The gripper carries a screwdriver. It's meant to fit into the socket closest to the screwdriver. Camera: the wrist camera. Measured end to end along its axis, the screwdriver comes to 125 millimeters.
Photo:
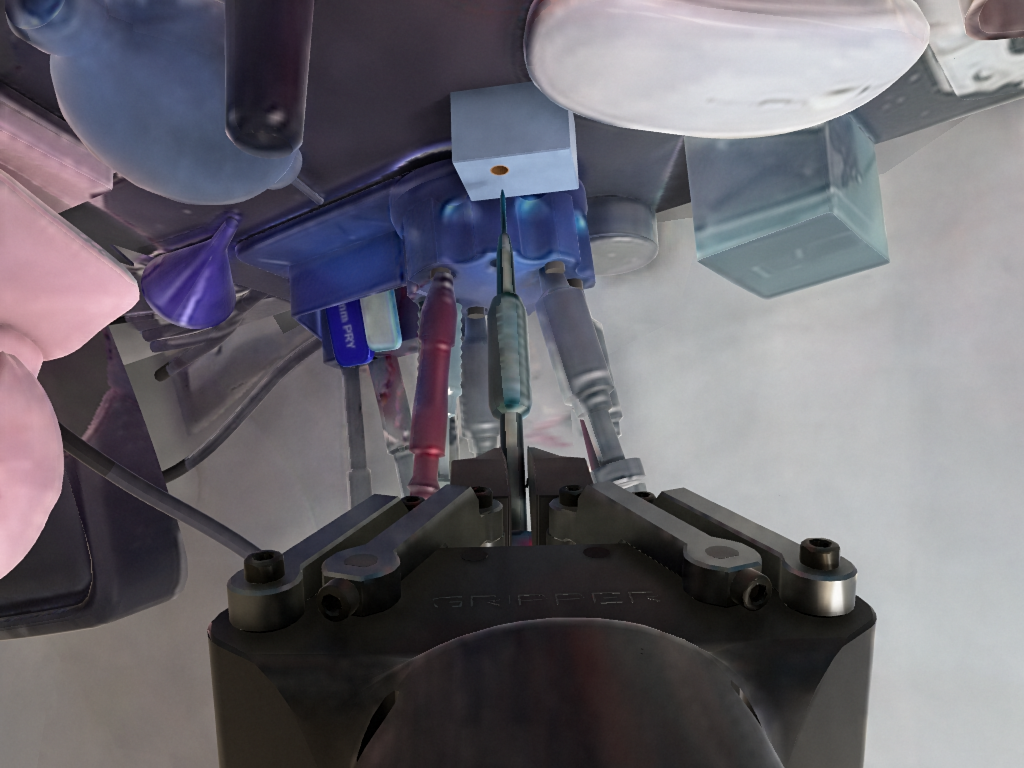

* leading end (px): (502, 190)
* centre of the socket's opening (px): (499, 170)
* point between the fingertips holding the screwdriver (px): (511, 456)
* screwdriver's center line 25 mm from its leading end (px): (505, 253)
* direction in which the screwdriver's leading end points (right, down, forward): [-0.04, -0.88, 0.48]
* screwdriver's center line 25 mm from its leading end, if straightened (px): (505, 264)
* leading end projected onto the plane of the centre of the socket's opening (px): (501, 176)
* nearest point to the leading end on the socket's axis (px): (500, 184)
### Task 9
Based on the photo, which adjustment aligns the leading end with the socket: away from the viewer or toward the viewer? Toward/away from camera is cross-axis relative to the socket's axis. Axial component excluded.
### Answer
toward
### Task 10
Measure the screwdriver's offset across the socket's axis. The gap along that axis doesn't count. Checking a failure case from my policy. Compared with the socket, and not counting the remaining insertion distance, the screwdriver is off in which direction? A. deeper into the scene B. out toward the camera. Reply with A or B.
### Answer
A
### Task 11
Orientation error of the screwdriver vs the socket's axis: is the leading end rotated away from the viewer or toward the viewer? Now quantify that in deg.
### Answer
15 degrees away
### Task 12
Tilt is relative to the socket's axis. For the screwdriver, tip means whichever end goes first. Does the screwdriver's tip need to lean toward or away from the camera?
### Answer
It needs to lean toward the camera.
